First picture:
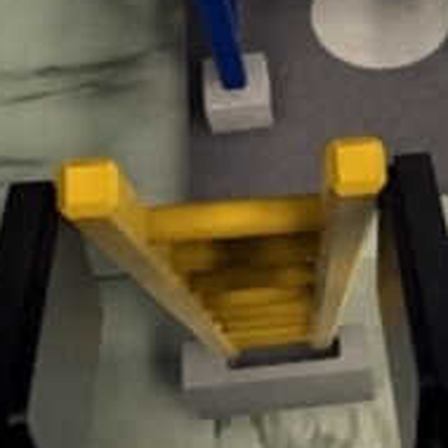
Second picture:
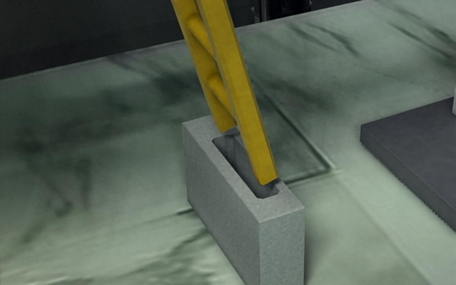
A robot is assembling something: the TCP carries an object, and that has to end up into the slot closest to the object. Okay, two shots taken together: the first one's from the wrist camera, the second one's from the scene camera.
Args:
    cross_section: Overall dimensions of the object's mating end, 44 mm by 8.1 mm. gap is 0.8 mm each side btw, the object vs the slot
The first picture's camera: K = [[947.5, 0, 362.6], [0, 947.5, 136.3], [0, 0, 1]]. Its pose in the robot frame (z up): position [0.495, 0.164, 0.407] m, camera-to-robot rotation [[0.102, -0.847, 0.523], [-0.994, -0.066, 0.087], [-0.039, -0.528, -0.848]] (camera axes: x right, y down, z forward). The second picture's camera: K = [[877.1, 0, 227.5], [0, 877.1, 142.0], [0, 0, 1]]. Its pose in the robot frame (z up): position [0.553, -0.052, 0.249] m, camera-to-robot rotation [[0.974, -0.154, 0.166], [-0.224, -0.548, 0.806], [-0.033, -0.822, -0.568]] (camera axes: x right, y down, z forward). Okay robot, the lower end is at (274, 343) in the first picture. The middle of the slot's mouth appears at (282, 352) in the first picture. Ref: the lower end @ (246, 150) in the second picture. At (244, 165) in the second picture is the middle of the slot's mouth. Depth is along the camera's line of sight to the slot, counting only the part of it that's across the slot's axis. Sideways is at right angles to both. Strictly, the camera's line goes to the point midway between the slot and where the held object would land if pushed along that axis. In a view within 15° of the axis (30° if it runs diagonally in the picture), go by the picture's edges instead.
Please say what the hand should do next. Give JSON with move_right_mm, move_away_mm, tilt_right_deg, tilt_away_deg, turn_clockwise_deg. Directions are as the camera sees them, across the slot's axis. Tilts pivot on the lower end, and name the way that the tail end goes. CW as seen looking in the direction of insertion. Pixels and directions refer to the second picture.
{"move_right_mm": -1.0, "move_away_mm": -3.4, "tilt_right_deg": 12, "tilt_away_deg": 10, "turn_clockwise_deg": 0}
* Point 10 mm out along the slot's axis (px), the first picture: (280, 343)
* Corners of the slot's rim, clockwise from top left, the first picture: (225, 347), (338, 334), (341, 357), (226, 370)
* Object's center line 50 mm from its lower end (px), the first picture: (270, 330)
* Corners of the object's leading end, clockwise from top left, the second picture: (214, 125), (231, 116), (281, 178), (262, 188)
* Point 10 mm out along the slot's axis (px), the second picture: (243, 144)
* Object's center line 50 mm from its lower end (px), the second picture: (215, 56)
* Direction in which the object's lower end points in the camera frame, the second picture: [0.24, 0.69, 0.69]
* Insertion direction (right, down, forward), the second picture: [0.03, 0.82, 0.57]
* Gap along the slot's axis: 4 mm
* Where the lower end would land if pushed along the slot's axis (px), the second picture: (246, 159)
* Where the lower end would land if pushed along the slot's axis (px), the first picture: (275, 347)
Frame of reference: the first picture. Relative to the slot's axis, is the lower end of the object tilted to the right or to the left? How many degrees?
0°
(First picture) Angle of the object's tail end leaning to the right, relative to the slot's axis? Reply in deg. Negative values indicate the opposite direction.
0
